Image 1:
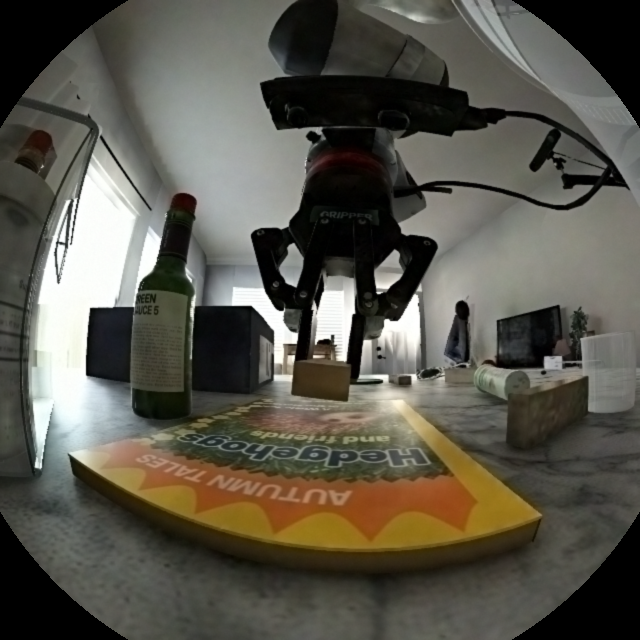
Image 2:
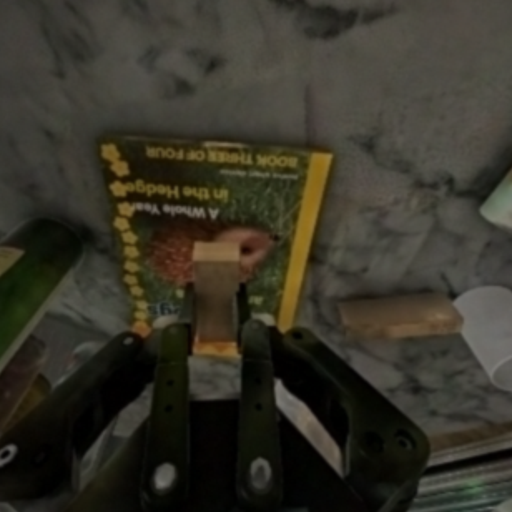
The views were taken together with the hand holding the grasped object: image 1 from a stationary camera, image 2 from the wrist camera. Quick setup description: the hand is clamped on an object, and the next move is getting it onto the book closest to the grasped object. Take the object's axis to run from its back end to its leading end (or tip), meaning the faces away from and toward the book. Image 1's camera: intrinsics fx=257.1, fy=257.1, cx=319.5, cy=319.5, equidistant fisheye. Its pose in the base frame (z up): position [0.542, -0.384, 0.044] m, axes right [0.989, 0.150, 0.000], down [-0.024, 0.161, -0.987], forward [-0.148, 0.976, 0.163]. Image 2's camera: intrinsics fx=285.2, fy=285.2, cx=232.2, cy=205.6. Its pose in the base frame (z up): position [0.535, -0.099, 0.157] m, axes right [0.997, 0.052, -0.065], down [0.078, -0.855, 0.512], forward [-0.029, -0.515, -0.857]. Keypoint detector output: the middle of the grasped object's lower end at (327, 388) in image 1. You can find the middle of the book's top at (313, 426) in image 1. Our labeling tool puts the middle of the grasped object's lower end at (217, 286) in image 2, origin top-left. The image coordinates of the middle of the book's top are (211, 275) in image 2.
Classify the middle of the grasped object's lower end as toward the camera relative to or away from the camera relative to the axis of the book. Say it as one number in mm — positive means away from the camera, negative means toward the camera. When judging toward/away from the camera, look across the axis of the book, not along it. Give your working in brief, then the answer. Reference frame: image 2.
Image 2: leading end at (217, 286), book at (211, 275)
Image 1: leading end at (327, 388), book at (313, 426)
Let g be the gap along the axis, d the offset away from image 2's camera, and s the offset to the right in image 2
s ≈ 5.0 mm
In image 2 it looks 6.0 mm out along the axis: 0.71 g + 0.7 d - 0.01 s = 6.0
In image 1 it looks 22.2 mm out along the axis: 0.97 g - 0.24 d - 0.07 s = 22.2
Solving: g = 20.3 mm, d = -11.9 mm
Answer: -11.9
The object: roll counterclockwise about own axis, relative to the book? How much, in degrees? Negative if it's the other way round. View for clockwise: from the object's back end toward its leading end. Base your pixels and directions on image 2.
2
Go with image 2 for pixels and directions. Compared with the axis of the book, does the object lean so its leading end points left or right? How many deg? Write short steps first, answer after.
Leading end at (217, 286)
10 mm back along its center line: (217, 299)
If it were straight, that would be at (215, 298)
The difference has a component of 1.8 px right
At about 1.65 px/mm, that's 1.8 / 1.65 = 1.1 mm
Its back end leans asin(1.1 / 10) = 6° that way, so its leading end points left
Answer: Left, 6°
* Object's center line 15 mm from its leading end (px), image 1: (329, 362)
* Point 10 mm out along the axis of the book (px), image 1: (313, 408)
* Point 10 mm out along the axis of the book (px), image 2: (209, 286)
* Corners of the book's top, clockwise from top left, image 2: (95, 137), (334, 154), (283, 361), (137, 347)
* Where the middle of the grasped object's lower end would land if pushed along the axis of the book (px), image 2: (220, 264)
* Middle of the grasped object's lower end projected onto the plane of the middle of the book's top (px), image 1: (327, 422)
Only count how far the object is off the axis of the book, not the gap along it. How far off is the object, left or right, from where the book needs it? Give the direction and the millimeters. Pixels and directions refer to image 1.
7.8 mm right
